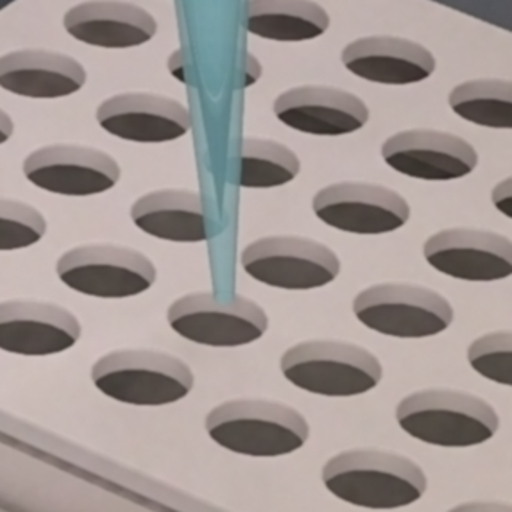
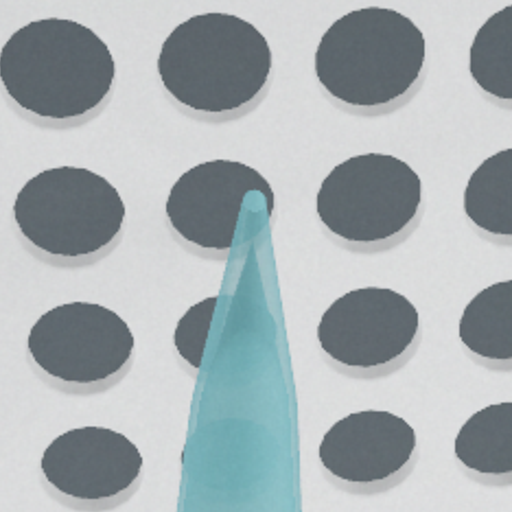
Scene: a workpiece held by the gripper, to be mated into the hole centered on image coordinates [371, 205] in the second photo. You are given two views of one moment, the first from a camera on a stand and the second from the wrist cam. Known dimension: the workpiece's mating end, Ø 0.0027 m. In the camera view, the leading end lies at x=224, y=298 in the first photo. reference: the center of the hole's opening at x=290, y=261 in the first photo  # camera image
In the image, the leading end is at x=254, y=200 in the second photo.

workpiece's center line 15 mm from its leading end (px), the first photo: x=216, y=139
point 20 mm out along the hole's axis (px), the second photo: x=410, y=349
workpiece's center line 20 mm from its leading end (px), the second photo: x=248, y=322
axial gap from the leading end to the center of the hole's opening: 0.3 mm
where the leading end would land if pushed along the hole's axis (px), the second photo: x=254, y=199
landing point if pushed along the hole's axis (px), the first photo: x=224, y=301
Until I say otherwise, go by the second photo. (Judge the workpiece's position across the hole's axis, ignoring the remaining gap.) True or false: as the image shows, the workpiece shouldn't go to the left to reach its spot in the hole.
True
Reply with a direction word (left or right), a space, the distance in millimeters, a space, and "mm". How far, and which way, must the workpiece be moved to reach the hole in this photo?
right 8.0 mm
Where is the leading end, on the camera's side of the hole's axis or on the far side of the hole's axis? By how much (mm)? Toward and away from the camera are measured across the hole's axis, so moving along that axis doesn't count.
2.5 mm to the camera's side
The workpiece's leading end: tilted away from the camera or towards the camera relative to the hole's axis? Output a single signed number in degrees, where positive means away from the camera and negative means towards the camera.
6
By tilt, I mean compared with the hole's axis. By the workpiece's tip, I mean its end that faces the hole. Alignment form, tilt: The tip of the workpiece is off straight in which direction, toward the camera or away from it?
The tip is off straight by 6° away from the camera.
